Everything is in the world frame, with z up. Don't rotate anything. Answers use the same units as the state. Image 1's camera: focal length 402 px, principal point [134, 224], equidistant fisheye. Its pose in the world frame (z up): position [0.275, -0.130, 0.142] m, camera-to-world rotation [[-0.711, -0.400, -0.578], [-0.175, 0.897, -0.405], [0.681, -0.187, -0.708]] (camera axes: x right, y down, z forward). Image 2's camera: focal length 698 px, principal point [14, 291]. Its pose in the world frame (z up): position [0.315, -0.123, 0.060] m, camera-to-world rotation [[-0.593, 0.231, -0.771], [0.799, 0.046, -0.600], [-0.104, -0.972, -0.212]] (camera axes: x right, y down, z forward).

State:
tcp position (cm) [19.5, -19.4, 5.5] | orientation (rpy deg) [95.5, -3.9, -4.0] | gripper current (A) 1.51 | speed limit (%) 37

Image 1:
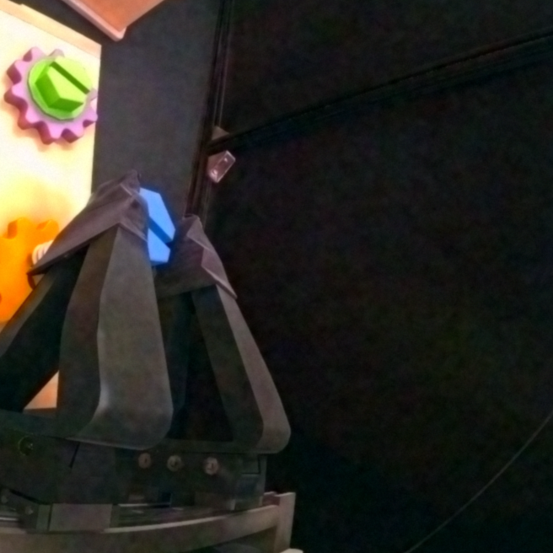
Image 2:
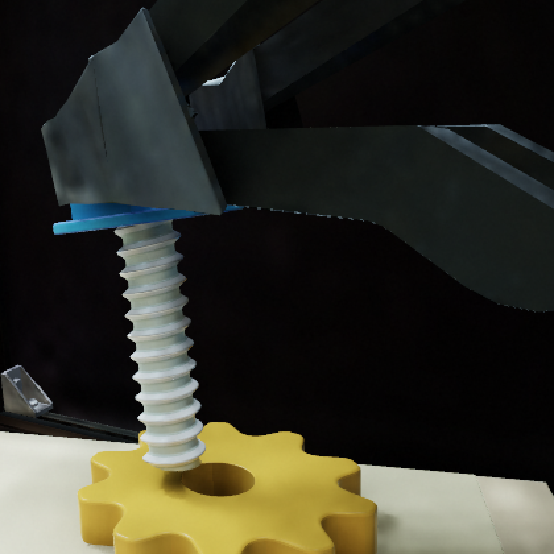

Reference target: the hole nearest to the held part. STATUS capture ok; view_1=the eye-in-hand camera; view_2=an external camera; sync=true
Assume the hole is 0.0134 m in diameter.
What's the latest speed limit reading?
37%

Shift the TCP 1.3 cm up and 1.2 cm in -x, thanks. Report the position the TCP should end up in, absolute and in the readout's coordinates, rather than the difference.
[18.3, -19.4, 6.8]

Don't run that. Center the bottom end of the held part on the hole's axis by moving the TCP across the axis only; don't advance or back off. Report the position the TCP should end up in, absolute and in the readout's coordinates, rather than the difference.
[19.0, -18.7, 5.5]
